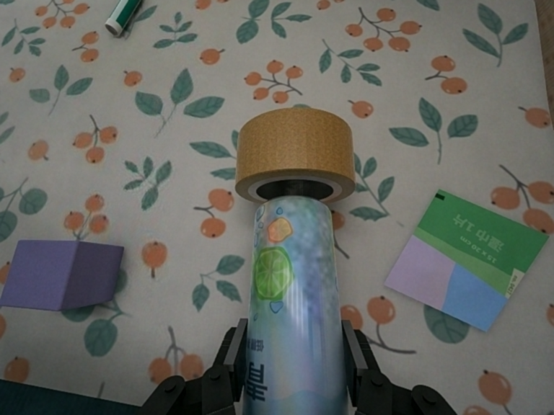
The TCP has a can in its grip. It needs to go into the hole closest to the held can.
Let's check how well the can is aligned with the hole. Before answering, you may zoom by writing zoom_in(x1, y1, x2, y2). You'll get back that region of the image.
zoom_in(150, 105, 460, 415)
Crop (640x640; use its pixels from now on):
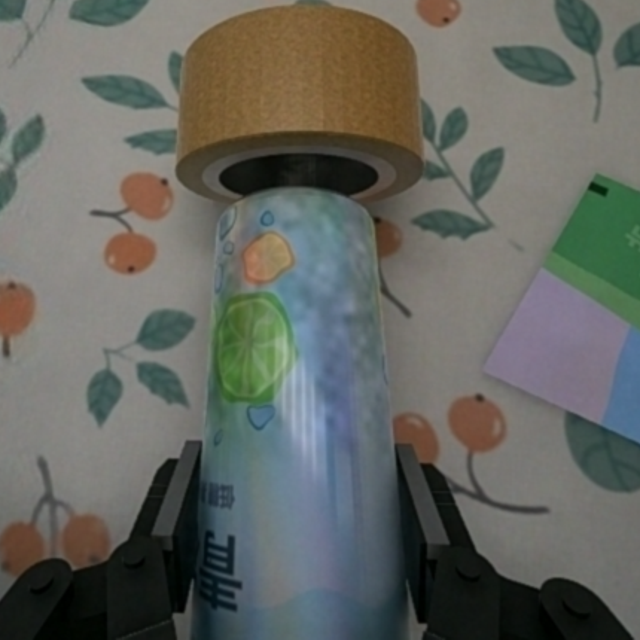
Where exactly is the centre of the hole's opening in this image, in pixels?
[297, 181]
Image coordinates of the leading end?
[294, 217]
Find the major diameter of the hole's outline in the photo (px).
160 px
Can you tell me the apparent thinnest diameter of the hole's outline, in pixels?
49 px
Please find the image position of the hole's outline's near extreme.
[297, 153]
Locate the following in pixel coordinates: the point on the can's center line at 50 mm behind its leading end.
[296, 359]
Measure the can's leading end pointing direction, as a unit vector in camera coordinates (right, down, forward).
[0.02, -0.90, 0.43]
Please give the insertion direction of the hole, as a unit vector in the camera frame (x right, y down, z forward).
[0.01, -0.97, 0.24]
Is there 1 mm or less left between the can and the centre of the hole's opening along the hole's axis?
No
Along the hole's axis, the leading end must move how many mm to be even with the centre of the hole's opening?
12.1 mm
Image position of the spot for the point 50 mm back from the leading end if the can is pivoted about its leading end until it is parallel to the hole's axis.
[295, 360]
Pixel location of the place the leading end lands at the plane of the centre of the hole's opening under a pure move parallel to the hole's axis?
[294, 185]
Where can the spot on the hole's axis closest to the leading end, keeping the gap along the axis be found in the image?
[297, 214]
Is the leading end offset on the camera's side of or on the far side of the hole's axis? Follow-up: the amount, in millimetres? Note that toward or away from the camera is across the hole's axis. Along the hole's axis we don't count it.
Far side, 4.5 mm
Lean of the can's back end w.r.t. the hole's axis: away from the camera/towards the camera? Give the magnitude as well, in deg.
Towards, 12°
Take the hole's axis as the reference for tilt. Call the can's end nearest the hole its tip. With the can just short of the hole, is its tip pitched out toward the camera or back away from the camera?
Back away from the camera
